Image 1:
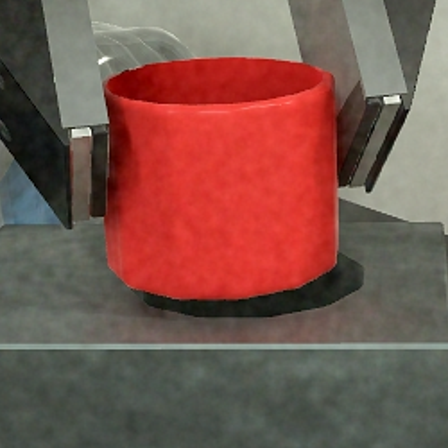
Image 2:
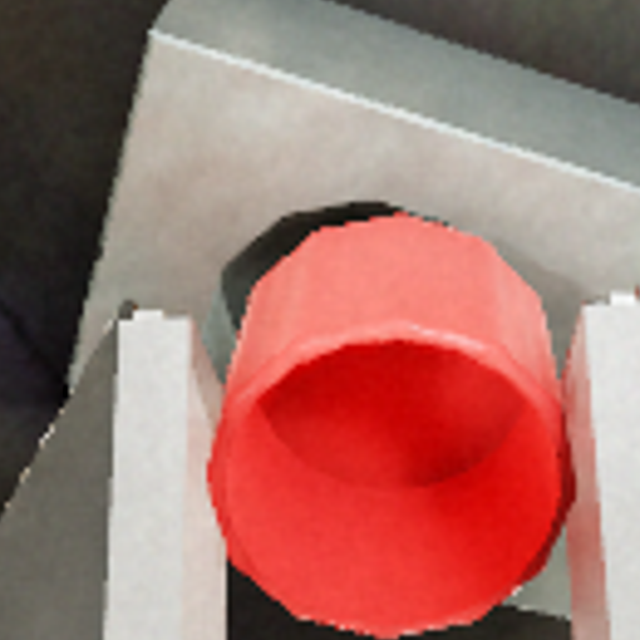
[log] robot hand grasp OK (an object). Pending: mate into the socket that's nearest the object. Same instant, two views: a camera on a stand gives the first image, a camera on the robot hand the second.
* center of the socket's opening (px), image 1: (249, 277)
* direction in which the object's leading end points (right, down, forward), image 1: [0.02, 0.92, 0.39]
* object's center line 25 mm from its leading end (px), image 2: (395, 469)
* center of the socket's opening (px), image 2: (363, 349)
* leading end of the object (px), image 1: (225, 260)
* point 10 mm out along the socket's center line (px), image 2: (360, 392)
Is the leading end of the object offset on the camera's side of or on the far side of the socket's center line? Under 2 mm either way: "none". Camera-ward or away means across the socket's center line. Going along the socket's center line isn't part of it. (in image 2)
none
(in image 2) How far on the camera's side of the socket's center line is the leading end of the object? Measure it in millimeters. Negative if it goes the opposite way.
0.5
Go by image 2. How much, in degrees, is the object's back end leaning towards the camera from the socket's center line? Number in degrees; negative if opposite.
3
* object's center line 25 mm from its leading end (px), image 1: (215, 103)
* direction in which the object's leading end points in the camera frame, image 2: [-0.08, -0.43, 0.90]
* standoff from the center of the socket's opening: 3.2 mm
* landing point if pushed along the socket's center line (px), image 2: (395, 346)
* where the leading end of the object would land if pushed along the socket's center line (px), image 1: (226, 280)
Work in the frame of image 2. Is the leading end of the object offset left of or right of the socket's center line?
right
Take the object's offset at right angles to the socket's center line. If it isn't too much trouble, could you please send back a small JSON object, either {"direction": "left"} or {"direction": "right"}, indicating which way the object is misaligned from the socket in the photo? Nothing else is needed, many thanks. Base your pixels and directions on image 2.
{"direction": "right"}
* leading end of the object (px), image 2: (395, 359)
